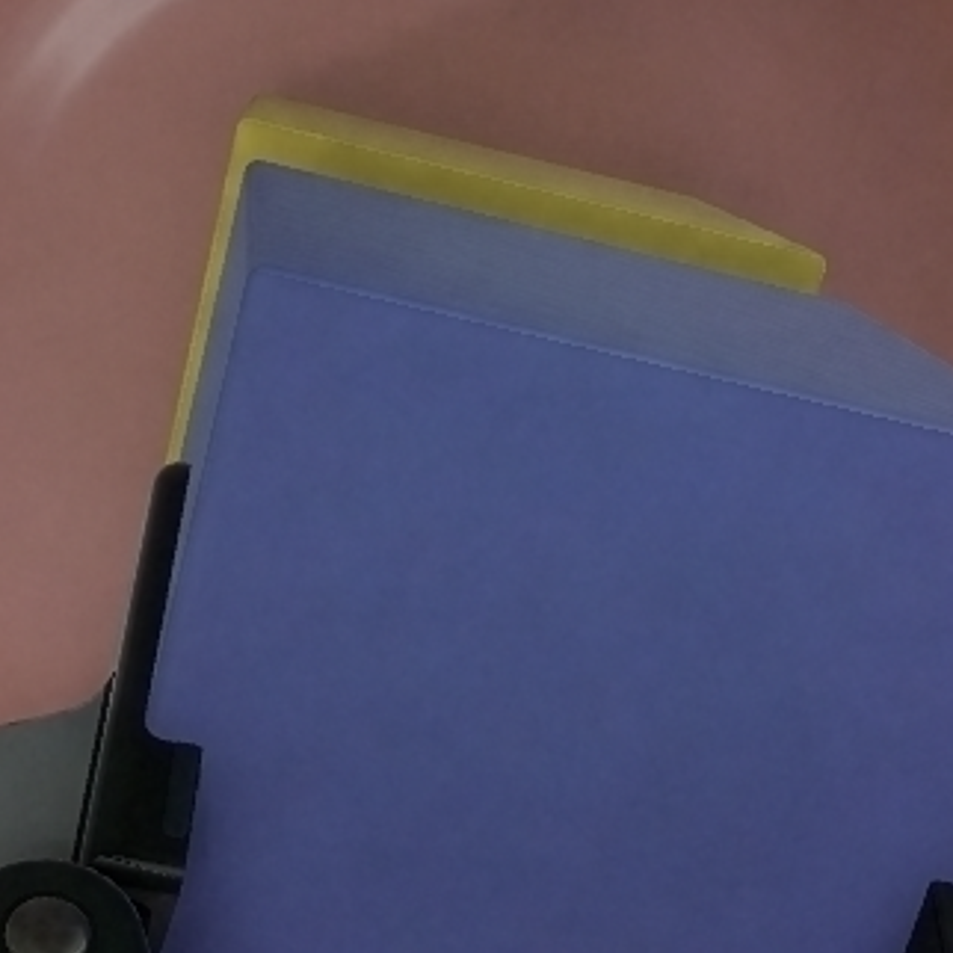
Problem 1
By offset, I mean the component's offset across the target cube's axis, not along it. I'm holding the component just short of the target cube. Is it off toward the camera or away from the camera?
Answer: It's off away from the camera.
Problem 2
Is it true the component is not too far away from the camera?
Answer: No
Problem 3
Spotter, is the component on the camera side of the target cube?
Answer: No
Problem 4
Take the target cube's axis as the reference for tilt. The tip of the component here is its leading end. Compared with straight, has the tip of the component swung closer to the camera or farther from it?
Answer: closer
